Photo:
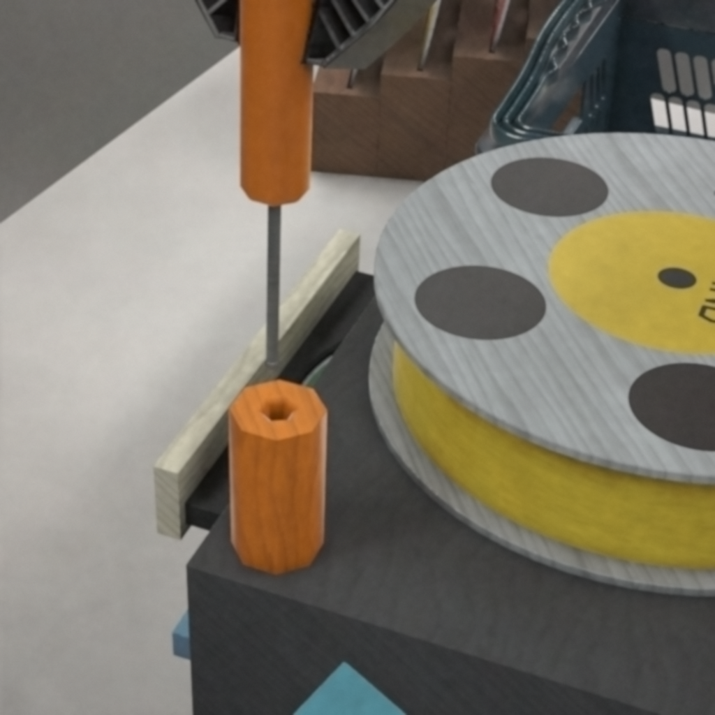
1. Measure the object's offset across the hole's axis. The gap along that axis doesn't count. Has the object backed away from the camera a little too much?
No
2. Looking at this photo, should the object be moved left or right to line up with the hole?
It should be moved right.
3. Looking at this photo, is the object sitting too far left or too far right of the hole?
It's sitting too far left.
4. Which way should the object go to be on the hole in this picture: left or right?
right
